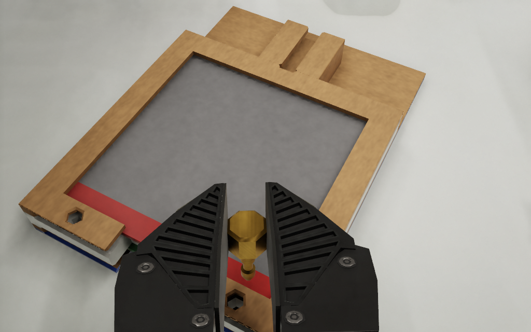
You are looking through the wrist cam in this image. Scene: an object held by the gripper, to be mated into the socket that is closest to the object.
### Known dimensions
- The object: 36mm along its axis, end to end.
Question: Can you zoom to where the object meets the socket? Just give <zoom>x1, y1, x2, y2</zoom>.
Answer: <zoom>180, 200, 300, 320</zoom>
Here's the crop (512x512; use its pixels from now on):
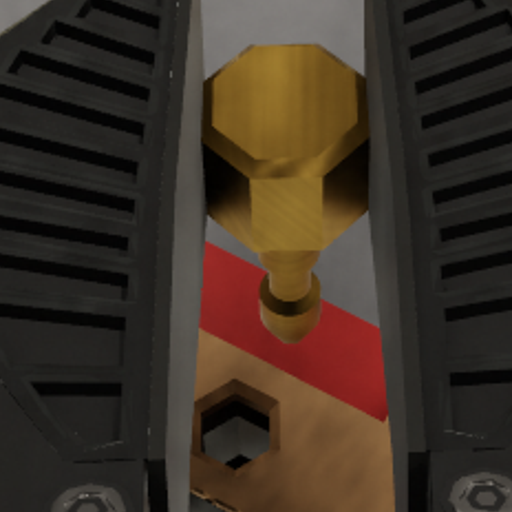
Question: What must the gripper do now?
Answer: Tilt the object's rear end 9° closer to the camera, pivoting on its bottom. Move the object 6 mm left and 6 mm closer to the camera. Then guide it straight in.
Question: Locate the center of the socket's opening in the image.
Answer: [235, 427]
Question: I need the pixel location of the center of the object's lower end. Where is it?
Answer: [291, 334]
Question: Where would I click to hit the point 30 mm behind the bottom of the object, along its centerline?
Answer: [286, 146]
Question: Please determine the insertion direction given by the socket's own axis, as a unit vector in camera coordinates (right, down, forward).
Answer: [-0.01, 0.59, 0.81]
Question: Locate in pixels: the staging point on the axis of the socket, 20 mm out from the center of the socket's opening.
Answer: [227, 345]
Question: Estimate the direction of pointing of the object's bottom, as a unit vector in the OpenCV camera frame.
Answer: [-0.01, 0.71, 0.70]
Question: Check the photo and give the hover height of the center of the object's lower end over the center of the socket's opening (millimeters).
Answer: 8 mm
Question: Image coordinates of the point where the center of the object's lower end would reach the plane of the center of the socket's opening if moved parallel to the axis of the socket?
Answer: [292, 368]
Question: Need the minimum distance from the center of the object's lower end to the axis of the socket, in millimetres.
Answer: 8 mm
